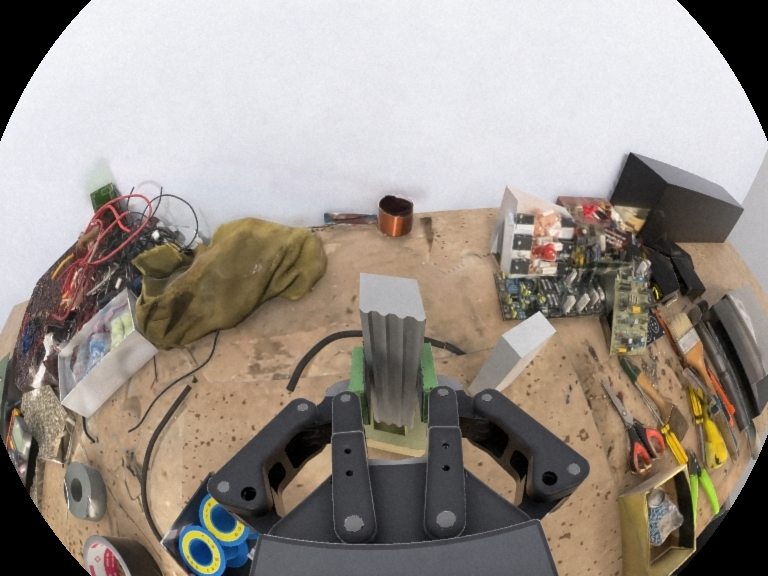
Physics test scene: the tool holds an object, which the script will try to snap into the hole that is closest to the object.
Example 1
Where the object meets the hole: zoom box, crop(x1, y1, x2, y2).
crop(270, 270, 500, 500)
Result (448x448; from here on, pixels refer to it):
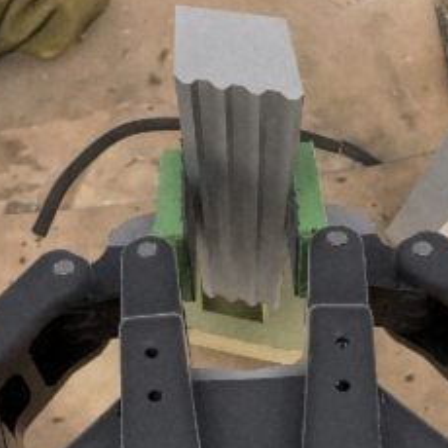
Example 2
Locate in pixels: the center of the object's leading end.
(237, 270)
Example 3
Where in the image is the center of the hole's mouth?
(229, 281)
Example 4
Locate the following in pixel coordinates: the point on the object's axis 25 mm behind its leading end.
(237, 237)
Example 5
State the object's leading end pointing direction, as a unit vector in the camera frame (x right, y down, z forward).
[0.03, 0.78, 0.62]
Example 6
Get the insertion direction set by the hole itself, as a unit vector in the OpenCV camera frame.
[0.03, 0.64, 0.77]
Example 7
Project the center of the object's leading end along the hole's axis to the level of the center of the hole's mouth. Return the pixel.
(238, 280)
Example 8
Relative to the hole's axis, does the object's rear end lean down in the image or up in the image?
Up
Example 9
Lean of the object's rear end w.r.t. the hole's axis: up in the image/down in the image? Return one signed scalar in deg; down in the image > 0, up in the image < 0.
-12
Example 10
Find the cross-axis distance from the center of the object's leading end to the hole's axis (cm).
0.37
